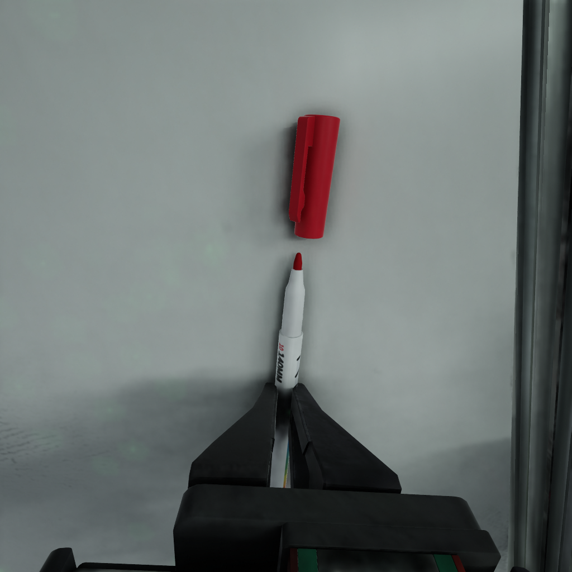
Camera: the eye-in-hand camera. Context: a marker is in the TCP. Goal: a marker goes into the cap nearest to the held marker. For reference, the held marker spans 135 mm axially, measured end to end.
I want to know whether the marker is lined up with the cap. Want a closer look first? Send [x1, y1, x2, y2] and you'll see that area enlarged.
[240, 200, 350, 310]
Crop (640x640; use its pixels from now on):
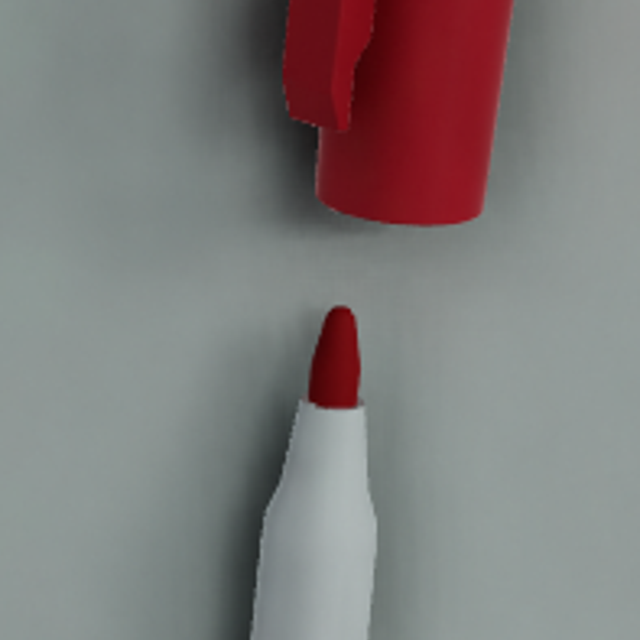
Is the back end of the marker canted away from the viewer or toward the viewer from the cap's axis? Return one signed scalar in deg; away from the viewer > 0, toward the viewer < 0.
-1
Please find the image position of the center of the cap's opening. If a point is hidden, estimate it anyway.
(398, 204)
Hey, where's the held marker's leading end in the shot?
(341, 305)
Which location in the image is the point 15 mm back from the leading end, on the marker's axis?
(321, 514)
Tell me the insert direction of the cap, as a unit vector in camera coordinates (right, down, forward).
[0.08, -0.92, -0.39]
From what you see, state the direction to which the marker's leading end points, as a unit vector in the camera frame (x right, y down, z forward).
[0.08, -0.93, -0.37]
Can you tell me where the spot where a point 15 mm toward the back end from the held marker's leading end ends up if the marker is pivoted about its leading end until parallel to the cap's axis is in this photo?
(321, 512)
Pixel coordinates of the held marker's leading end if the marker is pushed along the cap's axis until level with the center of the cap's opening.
(352, 194)
